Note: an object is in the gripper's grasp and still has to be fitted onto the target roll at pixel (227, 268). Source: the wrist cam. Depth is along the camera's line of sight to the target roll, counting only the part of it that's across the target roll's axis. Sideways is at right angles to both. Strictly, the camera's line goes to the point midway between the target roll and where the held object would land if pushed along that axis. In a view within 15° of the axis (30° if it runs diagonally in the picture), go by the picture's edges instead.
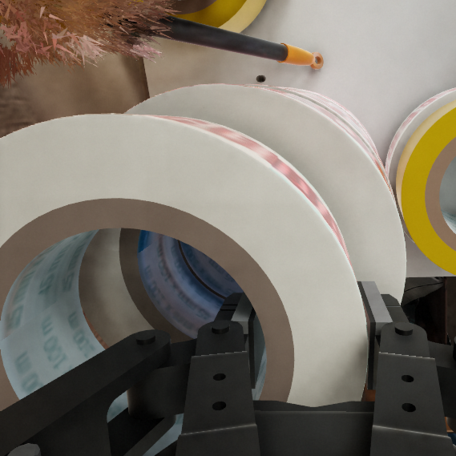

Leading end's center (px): (178, 297)
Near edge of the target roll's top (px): (345, 132)
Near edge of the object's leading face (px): (290, 162)
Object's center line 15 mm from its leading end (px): (165, 314)
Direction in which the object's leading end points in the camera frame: [0.00, -0.24, 0.97]
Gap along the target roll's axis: 0.0138 m
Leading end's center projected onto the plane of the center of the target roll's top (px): (191, 282)
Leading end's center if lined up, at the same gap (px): (216, 281)
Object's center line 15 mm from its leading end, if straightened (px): (161, 316)
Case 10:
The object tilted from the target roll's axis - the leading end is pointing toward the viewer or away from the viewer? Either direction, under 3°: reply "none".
Away
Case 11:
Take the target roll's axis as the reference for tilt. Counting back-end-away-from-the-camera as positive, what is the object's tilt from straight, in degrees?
-6.6 degrees
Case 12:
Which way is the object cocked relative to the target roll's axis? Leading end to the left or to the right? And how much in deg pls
3.2° left
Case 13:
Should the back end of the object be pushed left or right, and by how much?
Left, 3.2°
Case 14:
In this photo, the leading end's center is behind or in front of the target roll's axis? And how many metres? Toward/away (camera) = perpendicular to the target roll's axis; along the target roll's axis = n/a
0.0162 m behind
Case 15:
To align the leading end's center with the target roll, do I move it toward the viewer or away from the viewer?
Toward
